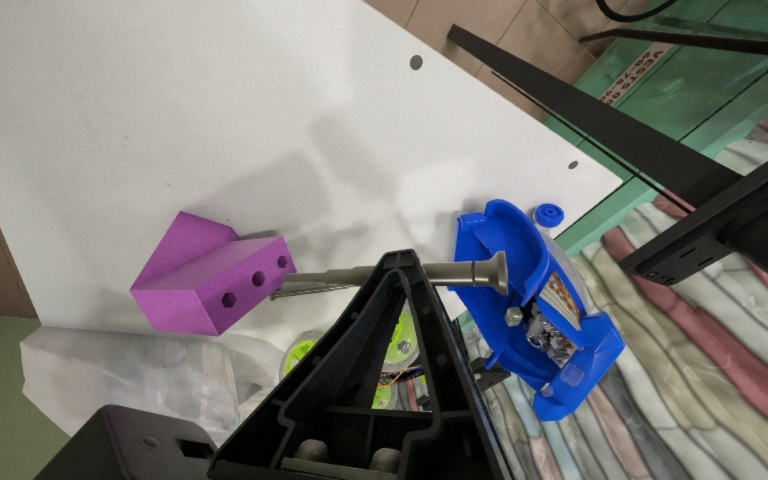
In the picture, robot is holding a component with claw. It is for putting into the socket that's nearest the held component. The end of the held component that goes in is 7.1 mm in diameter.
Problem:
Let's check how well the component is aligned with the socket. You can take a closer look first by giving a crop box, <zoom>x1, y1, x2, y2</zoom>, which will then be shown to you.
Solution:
<zoom>210, 200, 350, 340</zoom>
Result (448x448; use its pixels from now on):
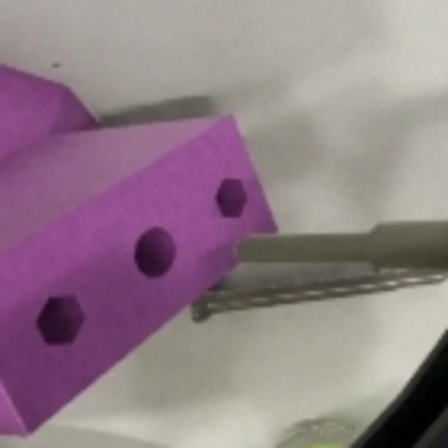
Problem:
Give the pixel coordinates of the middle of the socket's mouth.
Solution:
[155, 252]
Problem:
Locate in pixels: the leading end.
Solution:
[232, 250]
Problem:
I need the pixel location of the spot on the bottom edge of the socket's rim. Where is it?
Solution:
[154, 277]
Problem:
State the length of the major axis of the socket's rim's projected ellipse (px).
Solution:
50
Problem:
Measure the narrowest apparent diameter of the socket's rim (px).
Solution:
41
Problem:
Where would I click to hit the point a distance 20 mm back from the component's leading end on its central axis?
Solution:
[332, 247]
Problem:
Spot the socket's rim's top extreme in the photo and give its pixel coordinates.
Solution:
[156, 227]
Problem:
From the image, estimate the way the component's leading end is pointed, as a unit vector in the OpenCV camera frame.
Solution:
[-0.90, 0.08, 0.43]
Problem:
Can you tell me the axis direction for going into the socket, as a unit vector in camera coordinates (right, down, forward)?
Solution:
[-0.90, 0.08, 0.42]
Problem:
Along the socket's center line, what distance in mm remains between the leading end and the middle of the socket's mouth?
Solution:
23 mm
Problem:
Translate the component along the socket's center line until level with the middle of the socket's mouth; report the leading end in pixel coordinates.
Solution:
[131, 253]
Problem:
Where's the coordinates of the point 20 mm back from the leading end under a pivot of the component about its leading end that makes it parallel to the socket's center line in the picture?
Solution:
[333, 247]
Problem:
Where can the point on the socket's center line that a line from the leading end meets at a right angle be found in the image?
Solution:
[254, 249]
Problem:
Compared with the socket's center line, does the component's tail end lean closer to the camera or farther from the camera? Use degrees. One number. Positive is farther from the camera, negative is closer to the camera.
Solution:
-1
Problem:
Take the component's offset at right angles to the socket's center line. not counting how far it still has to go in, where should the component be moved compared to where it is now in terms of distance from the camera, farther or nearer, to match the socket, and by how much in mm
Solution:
farther, 5 mm
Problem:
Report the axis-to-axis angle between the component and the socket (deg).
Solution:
1
